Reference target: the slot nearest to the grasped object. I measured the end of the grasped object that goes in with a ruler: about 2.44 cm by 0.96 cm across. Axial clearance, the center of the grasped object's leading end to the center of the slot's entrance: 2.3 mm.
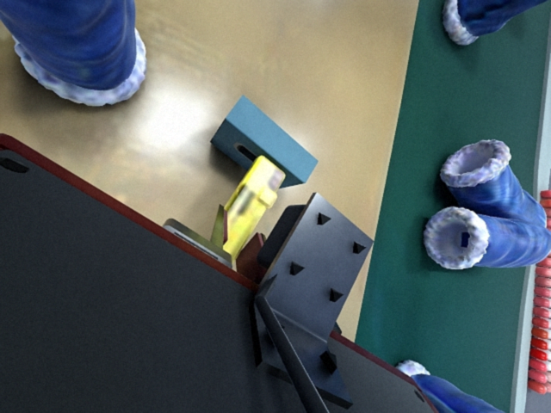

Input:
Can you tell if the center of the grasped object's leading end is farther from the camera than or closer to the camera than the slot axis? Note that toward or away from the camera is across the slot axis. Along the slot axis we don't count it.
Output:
Closer
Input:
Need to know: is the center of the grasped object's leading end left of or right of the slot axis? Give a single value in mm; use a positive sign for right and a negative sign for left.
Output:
15.2
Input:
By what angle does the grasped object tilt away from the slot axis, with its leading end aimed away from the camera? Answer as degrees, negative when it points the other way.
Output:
0.3
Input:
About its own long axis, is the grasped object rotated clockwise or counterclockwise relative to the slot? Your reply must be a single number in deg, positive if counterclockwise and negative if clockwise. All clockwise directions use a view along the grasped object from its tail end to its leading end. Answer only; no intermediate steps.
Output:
-2.2
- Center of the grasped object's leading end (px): [272, 165]
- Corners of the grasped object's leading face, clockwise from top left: [257, 156], [262, 153], [287, 174], [281, 175]
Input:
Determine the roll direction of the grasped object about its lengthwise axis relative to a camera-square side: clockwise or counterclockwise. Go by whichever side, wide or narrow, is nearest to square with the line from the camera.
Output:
Clockwise
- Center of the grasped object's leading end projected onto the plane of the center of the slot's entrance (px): [274, 162]
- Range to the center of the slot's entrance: 19.9 cm
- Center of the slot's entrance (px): [252, 157]
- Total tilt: 0.8°
